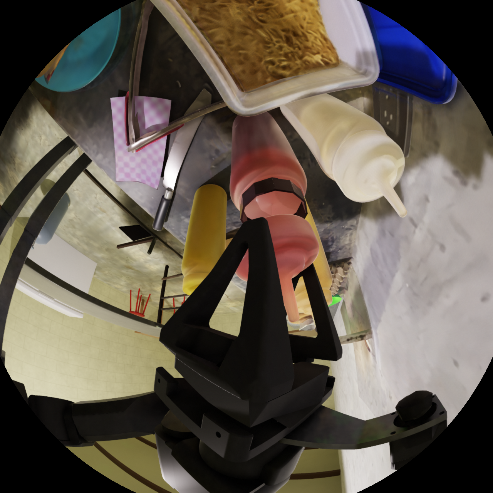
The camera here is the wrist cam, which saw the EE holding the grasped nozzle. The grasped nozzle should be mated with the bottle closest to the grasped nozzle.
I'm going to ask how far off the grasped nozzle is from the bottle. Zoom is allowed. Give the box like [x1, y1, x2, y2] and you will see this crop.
[200, 200, 390, 390]
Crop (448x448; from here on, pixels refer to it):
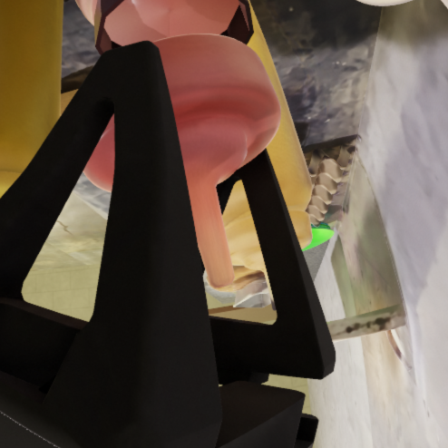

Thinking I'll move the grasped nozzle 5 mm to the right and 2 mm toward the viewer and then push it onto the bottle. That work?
Not yet. Tilt the grasped nozzle's tail end 7 degrees to the left, pivoting on its leading end. Then make that move, and guide it straight on.

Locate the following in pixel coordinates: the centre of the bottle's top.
(176, 38)

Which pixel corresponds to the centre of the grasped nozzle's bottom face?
(169, 101)

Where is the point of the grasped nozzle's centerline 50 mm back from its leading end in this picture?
(217, 270)

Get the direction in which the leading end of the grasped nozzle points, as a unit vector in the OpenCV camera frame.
[-0.15, -0.78, 0.60]

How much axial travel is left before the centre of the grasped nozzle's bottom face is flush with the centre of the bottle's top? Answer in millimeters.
21 mm

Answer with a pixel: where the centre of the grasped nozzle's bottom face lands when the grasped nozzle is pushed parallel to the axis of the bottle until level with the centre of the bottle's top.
(160, 46)
